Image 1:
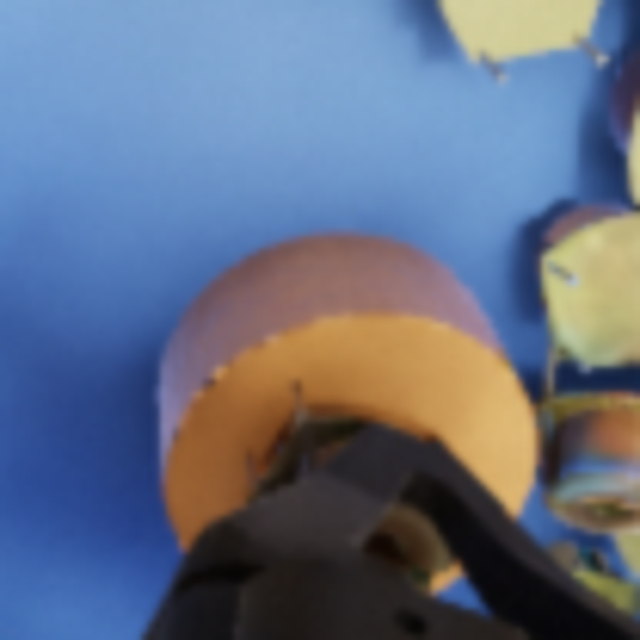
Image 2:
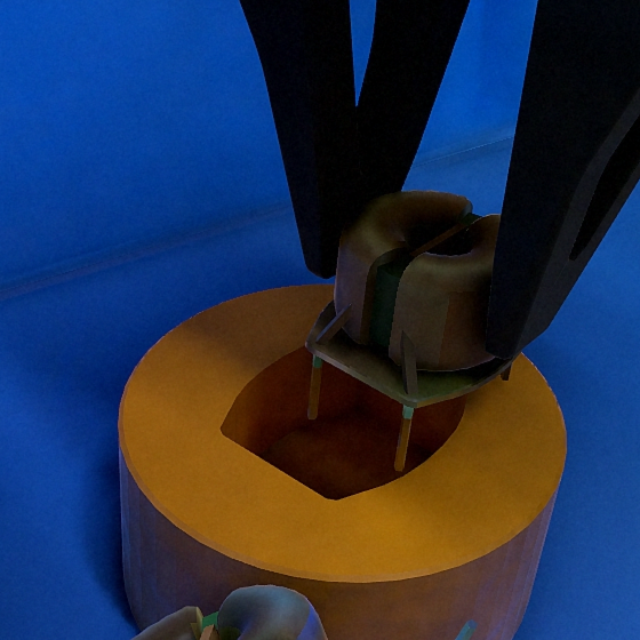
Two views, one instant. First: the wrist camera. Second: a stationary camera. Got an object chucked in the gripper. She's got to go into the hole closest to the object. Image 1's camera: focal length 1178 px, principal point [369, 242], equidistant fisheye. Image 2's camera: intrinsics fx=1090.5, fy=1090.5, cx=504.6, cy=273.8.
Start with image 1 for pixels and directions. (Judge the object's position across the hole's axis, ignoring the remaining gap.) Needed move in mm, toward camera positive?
-9.0 mm
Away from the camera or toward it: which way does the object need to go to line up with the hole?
away
